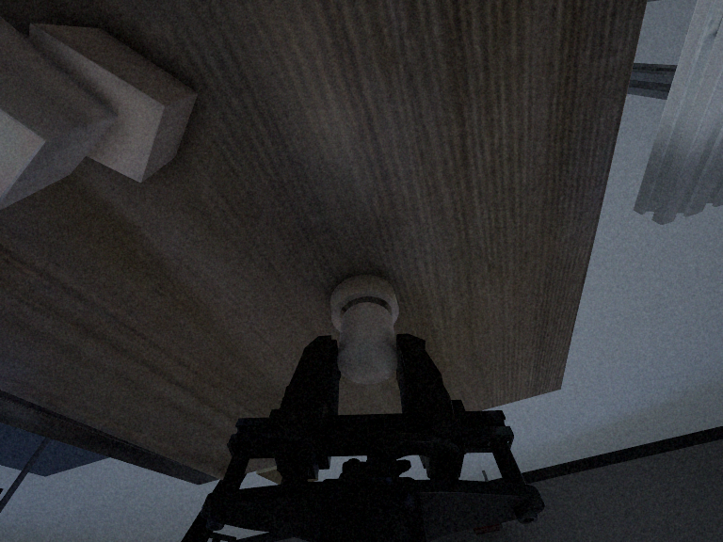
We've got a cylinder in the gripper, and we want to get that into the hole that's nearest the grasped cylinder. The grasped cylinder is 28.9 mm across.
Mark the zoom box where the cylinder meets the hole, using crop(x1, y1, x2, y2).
crop(300, 260, 440, 400)
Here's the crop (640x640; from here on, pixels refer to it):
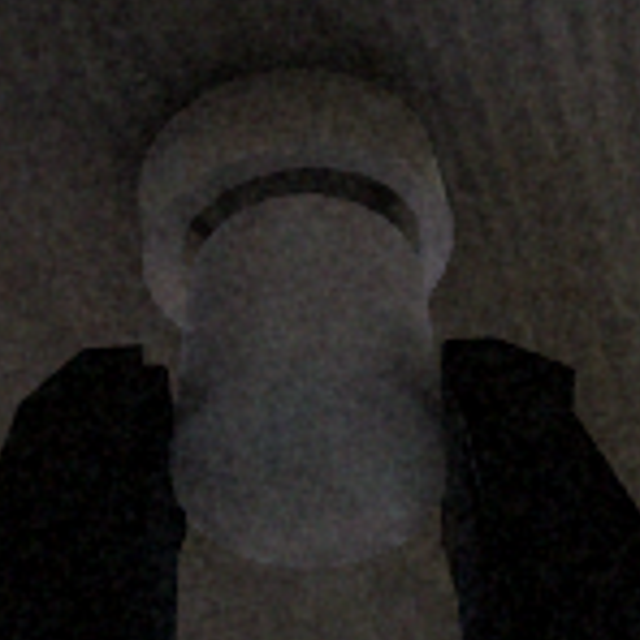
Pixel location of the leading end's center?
(306,291)
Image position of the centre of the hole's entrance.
(300,258)
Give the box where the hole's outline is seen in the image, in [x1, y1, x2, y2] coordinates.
[178, 169, 420, 337]
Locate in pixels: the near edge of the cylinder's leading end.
(292,193)
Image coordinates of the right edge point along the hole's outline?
(421,238)
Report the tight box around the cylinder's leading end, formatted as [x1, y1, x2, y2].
[188, 193, 424, 382]
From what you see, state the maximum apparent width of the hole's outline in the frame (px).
244
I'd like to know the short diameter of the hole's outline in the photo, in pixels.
164
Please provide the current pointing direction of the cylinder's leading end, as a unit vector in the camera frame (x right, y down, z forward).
[0.01, -0.45, 0.89]
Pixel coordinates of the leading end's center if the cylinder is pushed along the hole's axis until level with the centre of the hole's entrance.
(296,234)
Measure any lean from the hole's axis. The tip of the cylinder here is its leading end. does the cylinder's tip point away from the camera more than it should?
yes
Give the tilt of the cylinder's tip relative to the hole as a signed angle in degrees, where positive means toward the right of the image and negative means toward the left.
+5°
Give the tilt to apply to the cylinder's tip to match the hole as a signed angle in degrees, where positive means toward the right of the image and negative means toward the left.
-5°
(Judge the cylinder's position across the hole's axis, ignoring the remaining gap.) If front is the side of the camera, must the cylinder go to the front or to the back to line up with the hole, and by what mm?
To the back, 4.6 mm.
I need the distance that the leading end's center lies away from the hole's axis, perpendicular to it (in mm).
4.6
